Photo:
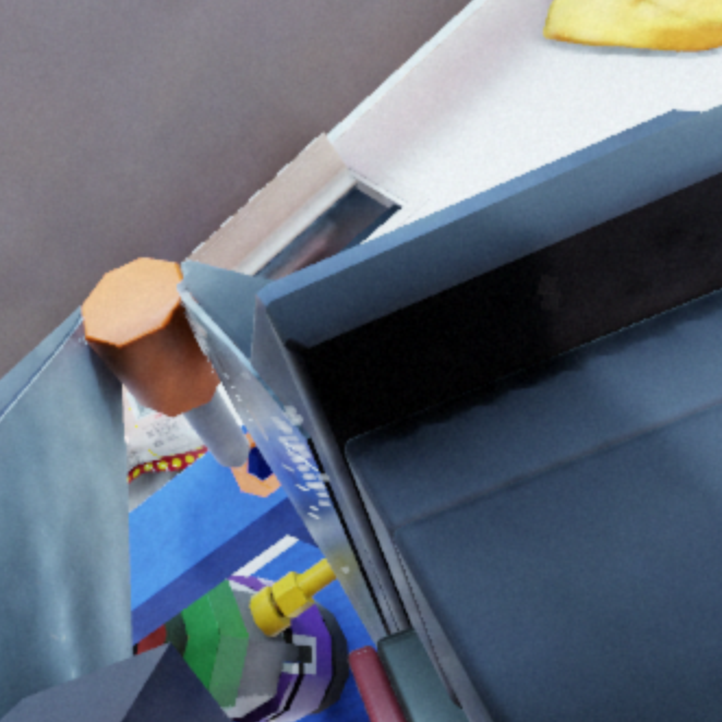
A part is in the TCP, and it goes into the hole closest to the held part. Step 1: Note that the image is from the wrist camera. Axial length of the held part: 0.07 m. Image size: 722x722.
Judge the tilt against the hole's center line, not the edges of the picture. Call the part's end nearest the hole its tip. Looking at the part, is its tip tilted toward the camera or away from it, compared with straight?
away
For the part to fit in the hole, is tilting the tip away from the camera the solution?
No
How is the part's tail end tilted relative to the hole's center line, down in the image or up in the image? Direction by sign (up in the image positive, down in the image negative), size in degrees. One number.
12
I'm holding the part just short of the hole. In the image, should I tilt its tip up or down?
Up
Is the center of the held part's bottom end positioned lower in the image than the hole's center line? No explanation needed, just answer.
yes
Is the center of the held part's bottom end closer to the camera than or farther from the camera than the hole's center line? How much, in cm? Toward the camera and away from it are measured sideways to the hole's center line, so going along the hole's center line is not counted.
0.9 cm closer
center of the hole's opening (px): (261, 459)
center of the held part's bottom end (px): (236, 456)
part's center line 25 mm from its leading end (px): (208, 414)
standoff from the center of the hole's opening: 2.5 cm
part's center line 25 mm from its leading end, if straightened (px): (183, 425)
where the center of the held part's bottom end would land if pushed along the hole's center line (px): (279, 481)
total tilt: 16 degrees
